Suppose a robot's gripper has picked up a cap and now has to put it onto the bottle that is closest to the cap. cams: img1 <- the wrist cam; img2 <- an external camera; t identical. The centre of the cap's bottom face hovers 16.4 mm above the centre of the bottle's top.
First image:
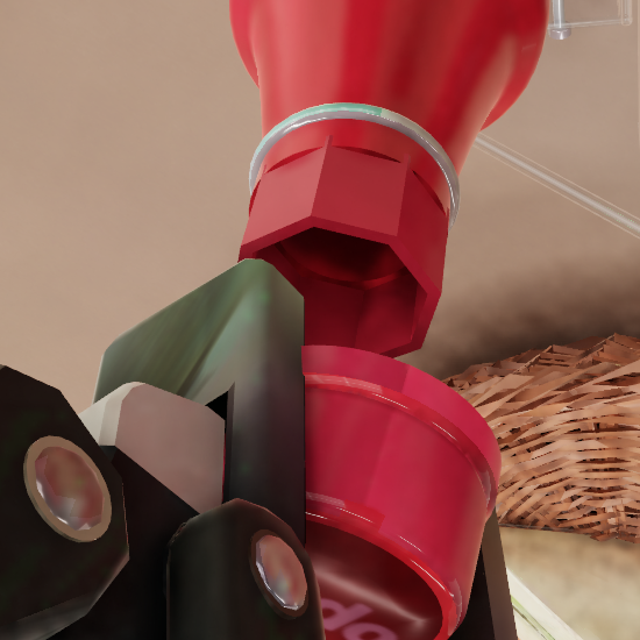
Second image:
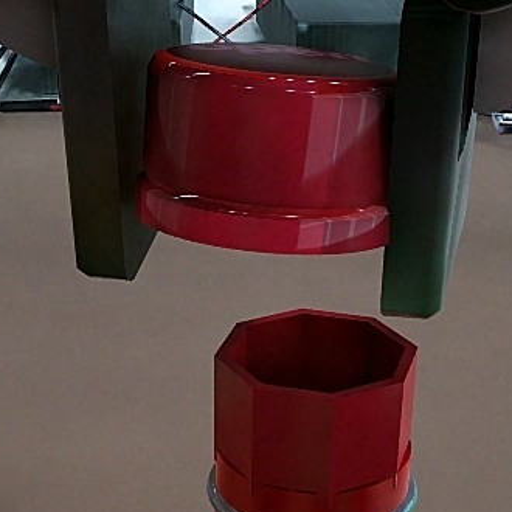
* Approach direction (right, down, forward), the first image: [0.10, -0.68, 0.73]
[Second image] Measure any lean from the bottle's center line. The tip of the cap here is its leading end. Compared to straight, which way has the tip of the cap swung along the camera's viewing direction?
Toward the camera
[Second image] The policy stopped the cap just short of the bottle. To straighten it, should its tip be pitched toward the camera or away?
Its tip should be pitched away from the camera.
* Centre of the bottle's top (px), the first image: (333, 299)
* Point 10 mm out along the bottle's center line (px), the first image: (320, 365)
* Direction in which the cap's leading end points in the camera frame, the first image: [0.25, -0.70, 0.68]
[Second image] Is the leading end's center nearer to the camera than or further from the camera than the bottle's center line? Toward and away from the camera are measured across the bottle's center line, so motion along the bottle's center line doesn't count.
Nearer
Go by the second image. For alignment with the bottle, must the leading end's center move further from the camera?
Yes
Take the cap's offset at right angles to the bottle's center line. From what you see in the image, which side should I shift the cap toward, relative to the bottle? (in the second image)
The right
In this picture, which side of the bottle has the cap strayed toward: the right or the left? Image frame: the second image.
It has strayed toward the left.
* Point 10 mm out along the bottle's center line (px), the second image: (320, 272)
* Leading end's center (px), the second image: (265, 220)
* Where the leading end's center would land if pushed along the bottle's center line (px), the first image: (378, 326)
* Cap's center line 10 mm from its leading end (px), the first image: (334, 523)
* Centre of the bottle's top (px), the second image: (316, 350)
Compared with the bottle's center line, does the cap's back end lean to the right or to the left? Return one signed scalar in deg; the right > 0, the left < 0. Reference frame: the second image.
4
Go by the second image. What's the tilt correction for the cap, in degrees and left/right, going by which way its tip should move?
4° right
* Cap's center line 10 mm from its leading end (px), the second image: (274, 129)
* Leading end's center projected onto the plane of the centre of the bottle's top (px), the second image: (263, 352)
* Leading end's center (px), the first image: (361, 440)
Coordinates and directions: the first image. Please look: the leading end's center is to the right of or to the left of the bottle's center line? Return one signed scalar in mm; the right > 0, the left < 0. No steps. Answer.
5.5
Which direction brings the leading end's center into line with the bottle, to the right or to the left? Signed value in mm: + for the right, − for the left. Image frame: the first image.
-5.5
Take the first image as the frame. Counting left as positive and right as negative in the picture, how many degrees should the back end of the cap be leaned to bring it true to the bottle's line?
-8°
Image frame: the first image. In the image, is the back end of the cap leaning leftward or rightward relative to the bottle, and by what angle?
Leftward, 8°
